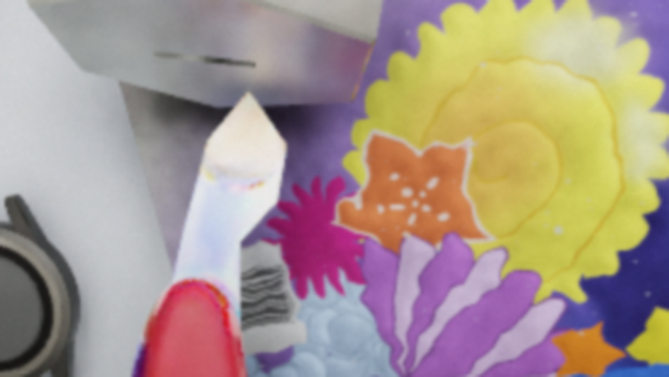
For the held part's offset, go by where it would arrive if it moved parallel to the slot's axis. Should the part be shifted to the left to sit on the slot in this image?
Yes

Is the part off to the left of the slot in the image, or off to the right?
It's off to the right.

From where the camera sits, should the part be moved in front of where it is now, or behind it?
in front

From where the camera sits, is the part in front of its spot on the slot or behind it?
behind

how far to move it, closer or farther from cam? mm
closer, 9.2 mm

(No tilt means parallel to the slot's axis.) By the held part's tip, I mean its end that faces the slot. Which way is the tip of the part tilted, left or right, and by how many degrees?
Left, 4 degrees

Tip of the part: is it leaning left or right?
Left.

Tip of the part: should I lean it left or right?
Right.
